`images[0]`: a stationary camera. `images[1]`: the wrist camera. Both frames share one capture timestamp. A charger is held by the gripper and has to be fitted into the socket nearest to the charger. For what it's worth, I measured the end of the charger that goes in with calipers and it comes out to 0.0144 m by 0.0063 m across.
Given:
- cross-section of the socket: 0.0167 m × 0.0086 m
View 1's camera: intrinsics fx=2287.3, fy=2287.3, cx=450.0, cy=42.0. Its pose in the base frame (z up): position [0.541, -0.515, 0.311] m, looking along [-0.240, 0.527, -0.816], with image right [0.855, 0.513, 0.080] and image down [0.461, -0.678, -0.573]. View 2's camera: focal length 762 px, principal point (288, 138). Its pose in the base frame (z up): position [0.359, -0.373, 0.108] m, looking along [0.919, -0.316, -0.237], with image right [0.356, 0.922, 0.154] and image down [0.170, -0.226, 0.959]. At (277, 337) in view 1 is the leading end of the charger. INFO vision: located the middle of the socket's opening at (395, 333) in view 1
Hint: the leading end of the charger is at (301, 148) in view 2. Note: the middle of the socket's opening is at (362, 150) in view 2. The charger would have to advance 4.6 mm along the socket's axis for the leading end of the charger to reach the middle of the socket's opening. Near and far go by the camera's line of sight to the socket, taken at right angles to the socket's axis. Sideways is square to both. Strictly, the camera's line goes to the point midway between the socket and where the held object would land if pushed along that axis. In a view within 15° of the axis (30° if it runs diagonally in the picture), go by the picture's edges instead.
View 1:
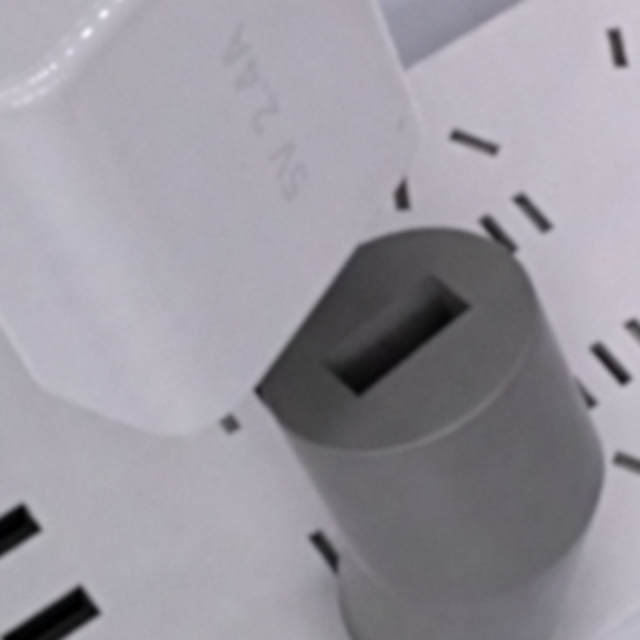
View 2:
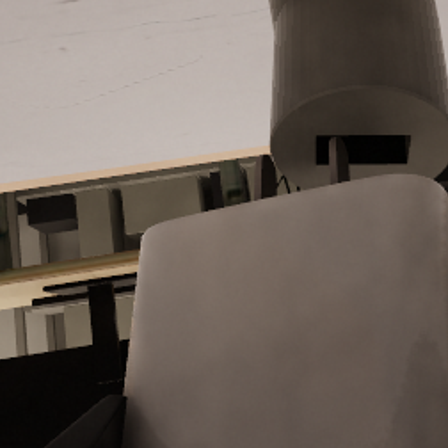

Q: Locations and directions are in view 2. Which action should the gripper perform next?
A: Swing the charger's rear end 5 deg toward the camera, pivoting on its leading end. Turn it 21 deg clockwise, as seen from its rear end. Move the charger 10 mm right and 7 mm away from the camera. Then push it straight in.
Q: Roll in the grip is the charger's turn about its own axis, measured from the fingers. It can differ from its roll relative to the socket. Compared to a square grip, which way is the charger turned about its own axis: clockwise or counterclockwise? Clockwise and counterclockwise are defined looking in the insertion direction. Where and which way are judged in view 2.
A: counterclockwise
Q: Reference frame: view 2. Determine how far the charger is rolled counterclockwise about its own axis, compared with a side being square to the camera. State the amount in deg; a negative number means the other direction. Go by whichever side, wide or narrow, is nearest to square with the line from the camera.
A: 22
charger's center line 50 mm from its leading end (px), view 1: (124, 27)
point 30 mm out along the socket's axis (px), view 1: (302, 151)
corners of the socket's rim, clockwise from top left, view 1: (317, 360), (430, 271), (473, 306), (358, 398)
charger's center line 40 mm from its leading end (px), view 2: (304, 389)
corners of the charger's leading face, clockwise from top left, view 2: (256, 149), (336, 130), (347, 146), (269, 164)
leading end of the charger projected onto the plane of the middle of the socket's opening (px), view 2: (302, 127)
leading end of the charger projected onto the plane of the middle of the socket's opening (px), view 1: (291, 363)
